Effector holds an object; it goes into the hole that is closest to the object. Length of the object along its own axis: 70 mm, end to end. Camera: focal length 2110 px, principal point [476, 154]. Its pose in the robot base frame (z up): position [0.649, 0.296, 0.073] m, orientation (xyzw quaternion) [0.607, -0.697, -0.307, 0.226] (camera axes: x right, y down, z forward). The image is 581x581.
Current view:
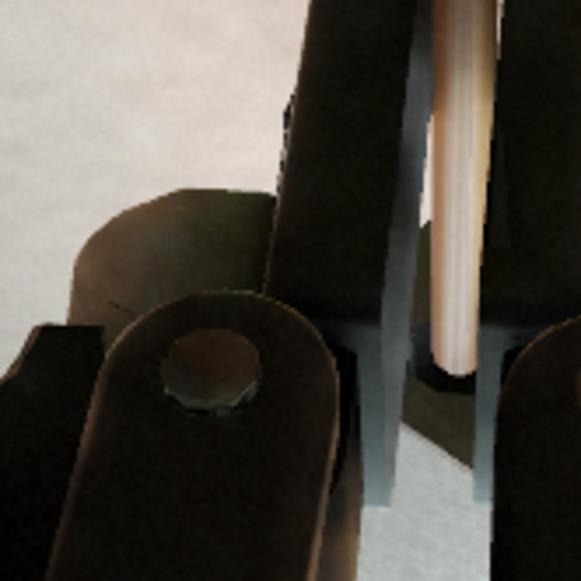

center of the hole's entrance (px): [459, 352]
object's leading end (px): [459, 378]
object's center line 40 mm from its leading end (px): [463, 77]
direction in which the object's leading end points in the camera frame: [-0.01, 0.61, 0.79]
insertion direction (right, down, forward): [-0.02, 0.71, 0.70]
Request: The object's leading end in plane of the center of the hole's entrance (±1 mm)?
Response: yes
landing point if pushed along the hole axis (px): [458, 382]
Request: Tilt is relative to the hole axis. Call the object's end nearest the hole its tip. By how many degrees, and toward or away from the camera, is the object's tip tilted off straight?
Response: 7 degrees, away from the camera.
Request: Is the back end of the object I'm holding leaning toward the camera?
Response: Yes.
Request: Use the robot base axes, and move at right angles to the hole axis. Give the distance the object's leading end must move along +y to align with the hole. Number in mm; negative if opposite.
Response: 0
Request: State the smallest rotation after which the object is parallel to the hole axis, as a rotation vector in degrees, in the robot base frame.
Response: [1, 7, 0]
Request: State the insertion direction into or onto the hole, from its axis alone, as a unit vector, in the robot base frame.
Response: [-0.98, 0.19, 0.00]
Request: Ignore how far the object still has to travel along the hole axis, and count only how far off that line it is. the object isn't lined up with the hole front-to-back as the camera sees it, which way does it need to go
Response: back, away from the camera
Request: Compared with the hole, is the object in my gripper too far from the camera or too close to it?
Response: It's too close to the camera.
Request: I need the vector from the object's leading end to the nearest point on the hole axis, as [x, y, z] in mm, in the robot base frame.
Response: [0.0, 0.2, -3.4]
